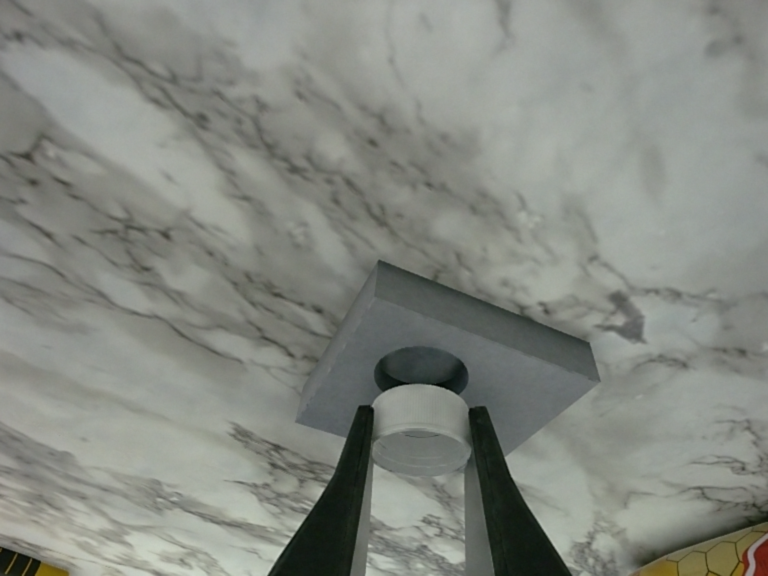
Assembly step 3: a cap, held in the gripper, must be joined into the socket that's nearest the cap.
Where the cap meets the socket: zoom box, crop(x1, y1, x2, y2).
crop(310, 340, 500, 530)
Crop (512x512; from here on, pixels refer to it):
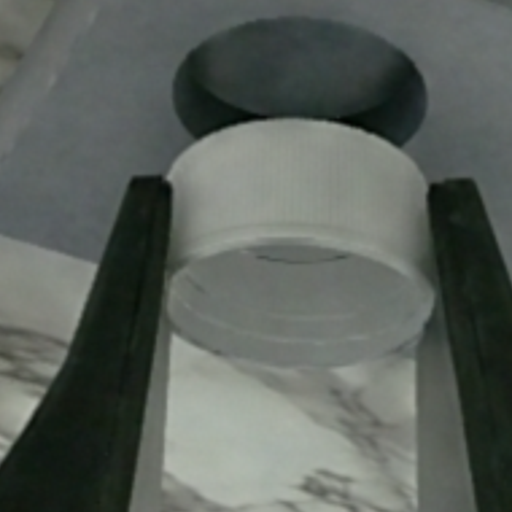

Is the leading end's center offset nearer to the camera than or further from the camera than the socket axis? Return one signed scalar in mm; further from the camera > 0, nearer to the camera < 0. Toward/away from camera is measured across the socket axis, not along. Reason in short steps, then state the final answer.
Leading end at (296, 186), socket at (298, 101)
Gap along the axis ≈ 15.5 mm
Pushed straight in, it lands at (299, 79)
Its miss has a component of 21.6 px nearer to the camera
Scale that way ≈ 5.04 px/mm
Offset = 21.6 / 5.04 = 4.3 mm
Answer: -4.3

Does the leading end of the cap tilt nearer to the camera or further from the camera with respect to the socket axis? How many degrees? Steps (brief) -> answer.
If it were straight, the cap would be seen about 56° from end-on
It's seen about 60° from end-on
Its back end leans 60 - 56 = 4° further from the camera, so its leading end points nearer to the camera
Answer: 4 deg nearer

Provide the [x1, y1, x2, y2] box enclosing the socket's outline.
[171, 16, 427, 175]

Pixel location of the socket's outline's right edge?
(427, 105)

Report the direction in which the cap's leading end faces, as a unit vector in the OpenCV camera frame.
[0.06, -0.73, 0.68]

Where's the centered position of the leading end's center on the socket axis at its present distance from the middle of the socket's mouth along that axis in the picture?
(296, 207)

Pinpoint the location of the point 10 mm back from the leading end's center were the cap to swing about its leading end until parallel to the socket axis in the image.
(294, 263)
